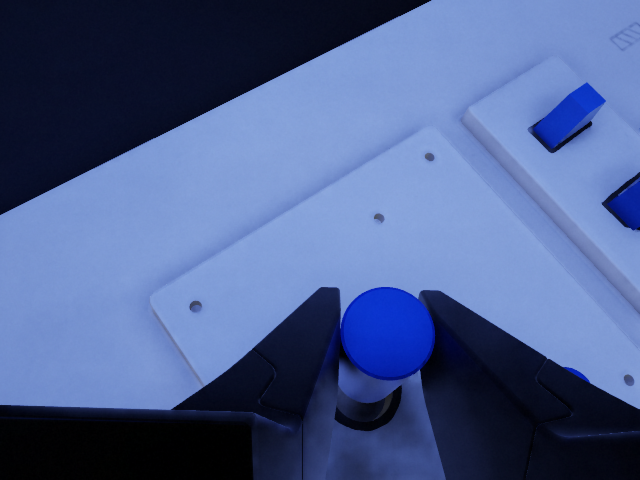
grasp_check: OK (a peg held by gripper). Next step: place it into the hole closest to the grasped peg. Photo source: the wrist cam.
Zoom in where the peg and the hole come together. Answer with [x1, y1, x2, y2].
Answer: [290, 240, 530, 480]
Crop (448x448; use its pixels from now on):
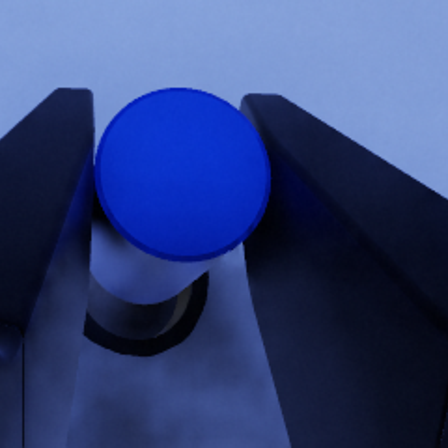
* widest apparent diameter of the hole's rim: 122 px
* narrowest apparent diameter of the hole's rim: 112 px
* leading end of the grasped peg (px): (142,243)
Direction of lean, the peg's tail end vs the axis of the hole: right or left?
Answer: left
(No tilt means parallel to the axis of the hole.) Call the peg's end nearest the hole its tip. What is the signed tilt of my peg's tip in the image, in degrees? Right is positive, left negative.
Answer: 9°
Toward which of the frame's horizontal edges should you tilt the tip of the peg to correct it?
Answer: Toward the bottom edge
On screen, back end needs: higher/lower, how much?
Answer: Higher, 3°
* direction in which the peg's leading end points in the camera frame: [0.01, 0.36, 0.93]
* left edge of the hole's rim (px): (76,276)
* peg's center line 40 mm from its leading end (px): (170,189)
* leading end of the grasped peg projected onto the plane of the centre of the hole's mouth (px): (126,256)
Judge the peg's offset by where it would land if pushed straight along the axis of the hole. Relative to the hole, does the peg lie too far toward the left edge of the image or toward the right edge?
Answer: It lies too far toward the left edge.
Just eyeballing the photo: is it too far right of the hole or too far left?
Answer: It's too far left.
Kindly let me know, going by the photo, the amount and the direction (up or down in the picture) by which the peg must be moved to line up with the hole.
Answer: Down, 3 mm
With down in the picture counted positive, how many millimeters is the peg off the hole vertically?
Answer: -3 mm
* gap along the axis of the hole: 10 mm
